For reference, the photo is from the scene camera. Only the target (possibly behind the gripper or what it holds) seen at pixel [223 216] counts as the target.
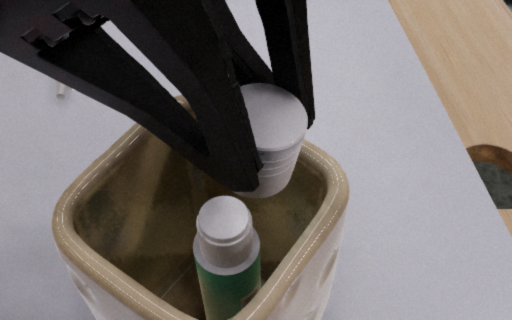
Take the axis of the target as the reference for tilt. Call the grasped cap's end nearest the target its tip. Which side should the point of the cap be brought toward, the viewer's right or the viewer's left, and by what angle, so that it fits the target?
The viewer's right, 8°
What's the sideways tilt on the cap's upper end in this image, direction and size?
Right, 8°
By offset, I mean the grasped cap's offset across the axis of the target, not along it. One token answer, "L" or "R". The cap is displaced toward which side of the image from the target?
R
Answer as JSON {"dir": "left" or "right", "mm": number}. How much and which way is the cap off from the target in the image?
{"dir": "right", "mm": 10.7}
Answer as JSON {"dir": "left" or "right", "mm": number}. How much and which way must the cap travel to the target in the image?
{"dir": "left", "mm": 10.7}
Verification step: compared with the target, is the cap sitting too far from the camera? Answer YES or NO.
YES
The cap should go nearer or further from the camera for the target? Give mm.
Nearer, 5.8 mm.
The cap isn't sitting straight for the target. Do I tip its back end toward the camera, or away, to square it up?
Away
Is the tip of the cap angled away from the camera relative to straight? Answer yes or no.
yes
